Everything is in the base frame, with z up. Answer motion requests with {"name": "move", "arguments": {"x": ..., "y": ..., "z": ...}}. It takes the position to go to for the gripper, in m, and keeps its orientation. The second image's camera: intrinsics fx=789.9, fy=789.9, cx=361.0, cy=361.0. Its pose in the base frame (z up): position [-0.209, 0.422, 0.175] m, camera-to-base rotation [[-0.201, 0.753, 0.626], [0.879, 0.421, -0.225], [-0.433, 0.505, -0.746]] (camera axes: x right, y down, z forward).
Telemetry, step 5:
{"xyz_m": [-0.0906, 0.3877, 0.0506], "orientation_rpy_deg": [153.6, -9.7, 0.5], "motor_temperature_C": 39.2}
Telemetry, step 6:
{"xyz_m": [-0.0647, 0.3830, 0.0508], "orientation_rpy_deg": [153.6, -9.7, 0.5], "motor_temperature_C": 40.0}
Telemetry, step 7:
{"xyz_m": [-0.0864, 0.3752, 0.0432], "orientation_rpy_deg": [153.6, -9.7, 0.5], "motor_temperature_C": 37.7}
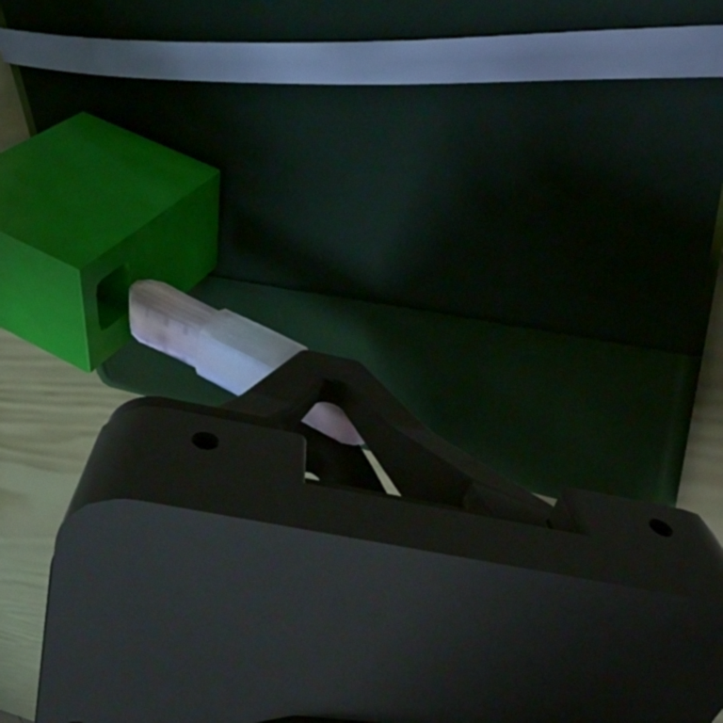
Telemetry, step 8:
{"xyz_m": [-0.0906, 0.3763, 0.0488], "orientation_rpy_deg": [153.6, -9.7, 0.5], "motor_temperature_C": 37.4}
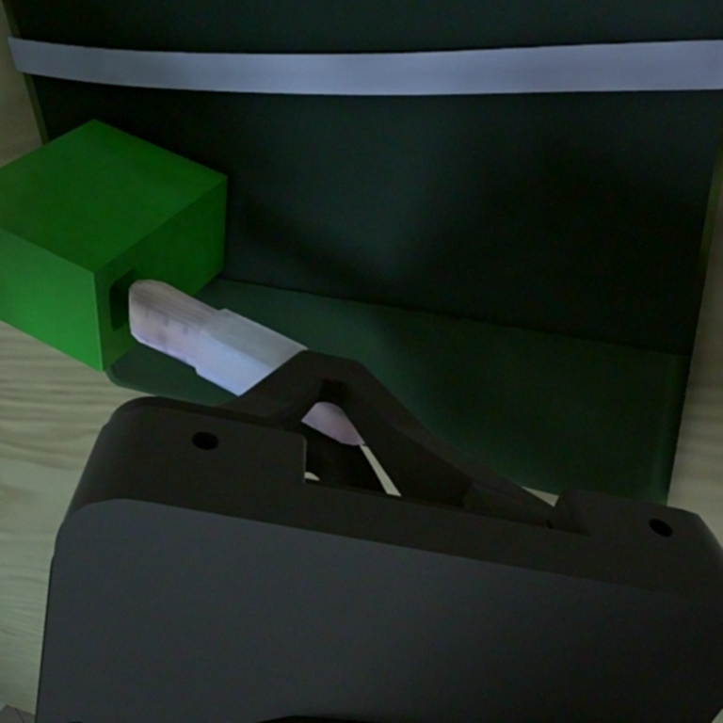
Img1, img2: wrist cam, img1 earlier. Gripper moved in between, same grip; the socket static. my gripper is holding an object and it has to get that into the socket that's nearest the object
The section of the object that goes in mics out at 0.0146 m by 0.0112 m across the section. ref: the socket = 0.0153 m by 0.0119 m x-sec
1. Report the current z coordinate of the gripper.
0.0488 m
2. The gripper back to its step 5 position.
{"name": "move", "arguments": {"x": -0.0906, "y": 0.3877, "z": 0.0506}}
